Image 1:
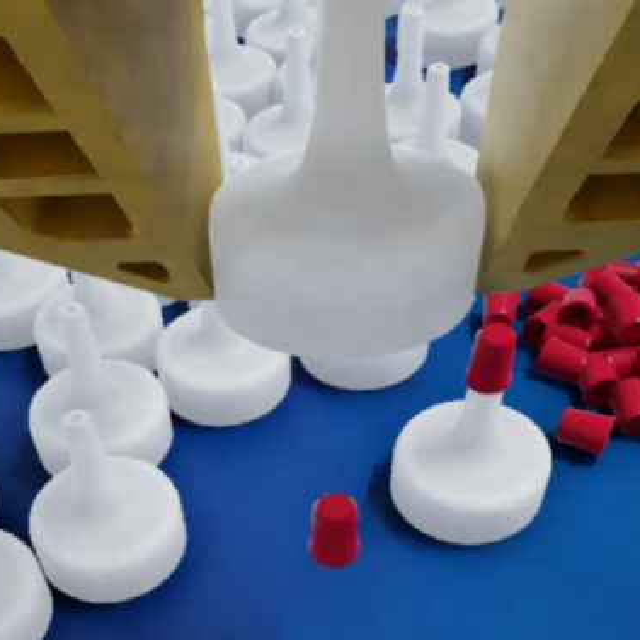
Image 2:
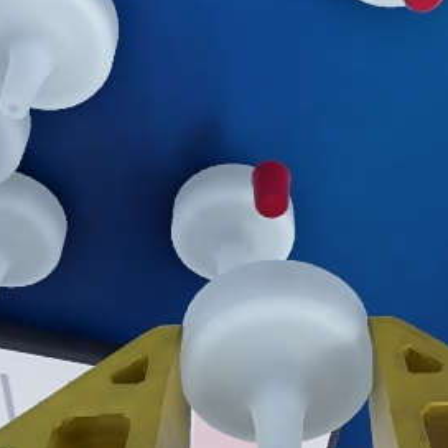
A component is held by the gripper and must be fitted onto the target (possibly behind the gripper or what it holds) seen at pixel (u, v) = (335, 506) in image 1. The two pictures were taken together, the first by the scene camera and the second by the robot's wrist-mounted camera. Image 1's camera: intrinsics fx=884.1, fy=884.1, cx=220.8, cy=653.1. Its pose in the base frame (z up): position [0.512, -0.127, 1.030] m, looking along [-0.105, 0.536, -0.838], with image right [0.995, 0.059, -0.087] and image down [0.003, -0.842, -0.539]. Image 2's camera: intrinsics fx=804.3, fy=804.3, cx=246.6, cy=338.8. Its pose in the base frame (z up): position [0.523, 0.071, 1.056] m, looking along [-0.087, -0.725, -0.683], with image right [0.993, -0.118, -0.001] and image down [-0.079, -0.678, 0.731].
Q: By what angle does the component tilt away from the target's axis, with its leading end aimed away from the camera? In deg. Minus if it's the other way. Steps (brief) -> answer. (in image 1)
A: If it were straight, the component would be seen about 55° from end-on
It's seen about 63° from end-on
Its back end leans 63 - 55 = 8° away from the camera, so its leading end points toward the camera
=> -8

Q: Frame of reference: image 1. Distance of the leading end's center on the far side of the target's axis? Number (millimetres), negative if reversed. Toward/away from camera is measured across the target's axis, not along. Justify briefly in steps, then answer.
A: Image 1: leading end at (342, 289), target at (335, 506)
Image 2: leading end at (275, 336), target at (271, 207)
Let g be the gap along the axis, d the offset away from image 1's camera, and s the offset to the right in image 1
s ≈ 0.0 mm
In image 1 it looks 26.5 mm out along the axis: 0.67 g + 0.74 d = 26.5
In image 2 it looks 22.0 mm out along the axis: 0.61 g - 0.79 d - 0.03 s = 22.0
Solving: g = 37.9 mm, d = 1.5 mm
=> 1.5

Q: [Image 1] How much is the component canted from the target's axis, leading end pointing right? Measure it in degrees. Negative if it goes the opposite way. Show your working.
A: Leading end at (342, 289)
20 mm back along its center line: (349, 108)
If it were straight, that would be at (347, 120)
The difference has a component of 1.6 px right
At about 9.57 px/mm, that's 1.6 / 9.57 = 0.2 mm
Its back end leans asin(0.2 / 20) = 1° that way, so its leading end points left
=> -1
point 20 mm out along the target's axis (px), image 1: (338, 409)
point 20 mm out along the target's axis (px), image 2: (273, 273)
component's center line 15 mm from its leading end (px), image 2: (277, 396)
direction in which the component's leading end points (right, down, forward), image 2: [0.00, -0.63, 0.77]
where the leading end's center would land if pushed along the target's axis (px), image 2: (271, 201)
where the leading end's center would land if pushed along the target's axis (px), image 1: (335, 499)
